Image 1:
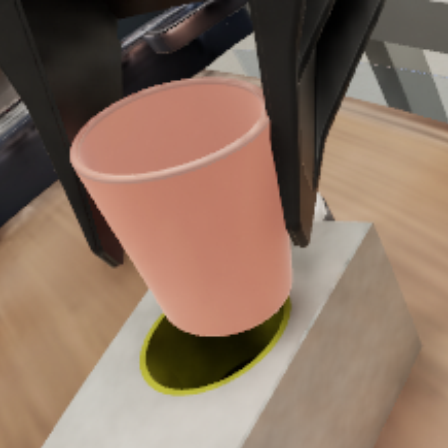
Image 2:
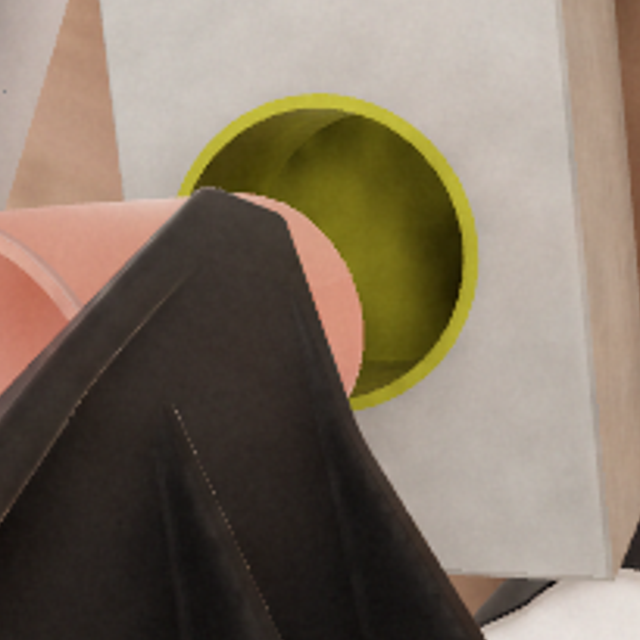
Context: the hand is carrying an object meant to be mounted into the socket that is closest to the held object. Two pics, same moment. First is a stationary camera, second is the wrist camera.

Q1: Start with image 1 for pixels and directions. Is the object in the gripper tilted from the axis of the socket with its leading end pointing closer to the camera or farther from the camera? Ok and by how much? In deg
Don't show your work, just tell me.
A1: Farther, 7 deg

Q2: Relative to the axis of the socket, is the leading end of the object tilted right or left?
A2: Left

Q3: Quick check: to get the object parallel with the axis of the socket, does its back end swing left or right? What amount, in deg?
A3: Left, 11 deg
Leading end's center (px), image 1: (228, 294)
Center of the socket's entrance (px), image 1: (212, 329)
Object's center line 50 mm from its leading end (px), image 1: (172, 126)
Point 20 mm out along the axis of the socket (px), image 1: (174, 275)
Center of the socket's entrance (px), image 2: (312, 258)
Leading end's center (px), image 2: (261, 315)
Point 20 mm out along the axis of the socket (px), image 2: (254, 274)
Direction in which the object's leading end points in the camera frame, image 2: [0.66, -0.23, 0.72]
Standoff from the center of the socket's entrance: 7 mm
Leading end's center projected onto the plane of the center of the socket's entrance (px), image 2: (280, 308)
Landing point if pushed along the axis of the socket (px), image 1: (240, 312)

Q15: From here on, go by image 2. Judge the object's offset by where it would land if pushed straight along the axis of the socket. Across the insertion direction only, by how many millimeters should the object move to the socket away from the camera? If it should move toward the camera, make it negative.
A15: -7 mm

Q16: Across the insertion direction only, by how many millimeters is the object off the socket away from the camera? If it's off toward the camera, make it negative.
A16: +7 mm

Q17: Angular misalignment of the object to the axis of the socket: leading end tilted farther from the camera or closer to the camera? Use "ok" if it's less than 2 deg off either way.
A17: Closer

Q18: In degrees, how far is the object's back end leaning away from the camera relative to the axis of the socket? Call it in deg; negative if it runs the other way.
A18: 13
